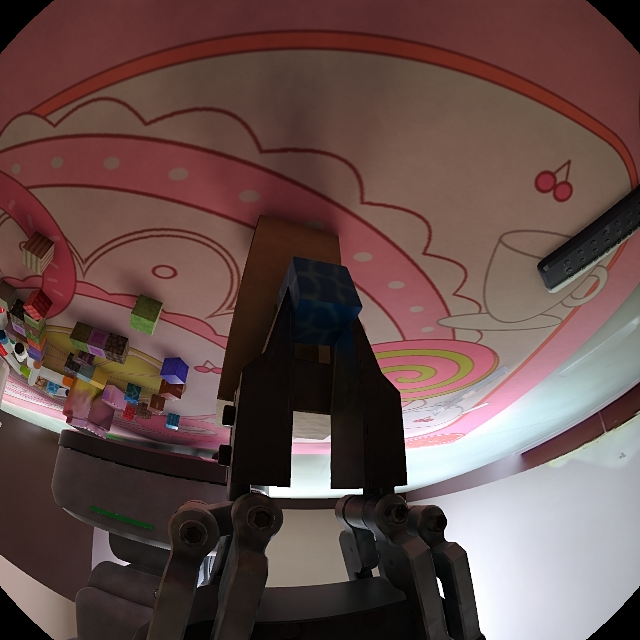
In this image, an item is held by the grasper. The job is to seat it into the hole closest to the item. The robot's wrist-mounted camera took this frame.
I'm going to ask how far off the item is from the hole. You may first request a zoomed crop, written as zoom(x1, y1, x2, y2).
zoom(200, 240, 340, 380)
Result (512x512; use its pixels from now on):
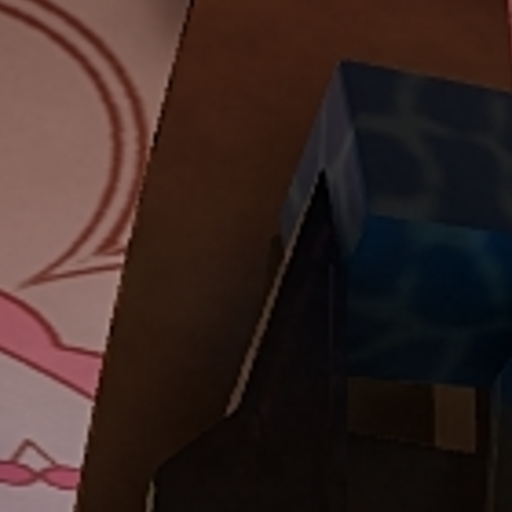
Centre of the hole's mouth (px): x=369, y=339
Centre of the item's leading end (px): x=386, y=302
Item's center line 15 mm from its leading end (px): x=443, y=189
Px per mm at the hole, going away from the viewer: 7.8
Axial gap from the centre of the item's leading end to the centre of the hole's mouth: 6.1 mm
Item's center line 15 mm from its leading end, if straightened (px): x=440, y=199
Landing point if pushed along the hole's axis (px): x=368, y=337
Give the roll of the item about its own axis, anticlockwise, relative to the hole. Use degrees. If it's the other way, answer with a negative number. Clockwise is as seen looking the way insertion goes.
9
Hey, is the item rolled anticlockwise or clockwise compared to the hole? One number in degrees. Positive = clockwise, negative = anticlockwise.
-9
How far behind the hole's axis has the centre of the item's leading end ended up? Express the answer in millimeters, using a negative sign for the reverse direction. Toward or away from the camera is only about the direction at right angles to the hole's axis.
0.1
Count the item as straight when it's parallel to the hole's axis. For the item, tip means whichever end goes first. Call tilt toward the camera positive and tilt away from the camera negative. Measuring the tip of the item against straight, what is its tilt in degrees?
+5°
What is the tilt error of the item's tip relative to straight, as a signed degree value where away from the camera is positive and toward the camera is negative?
-5°
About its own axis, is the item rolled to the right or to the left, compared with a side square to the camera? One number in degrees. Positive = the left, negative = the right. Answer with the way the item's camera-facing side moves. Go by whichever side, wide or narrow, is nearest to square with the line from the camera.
-28
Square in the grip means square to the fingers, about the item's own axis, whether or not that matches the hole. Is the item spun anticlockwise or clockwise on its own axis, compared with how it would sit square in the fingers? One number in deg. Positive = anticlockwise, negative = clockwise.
8
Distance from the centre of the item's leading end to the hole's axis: 0.2 mm
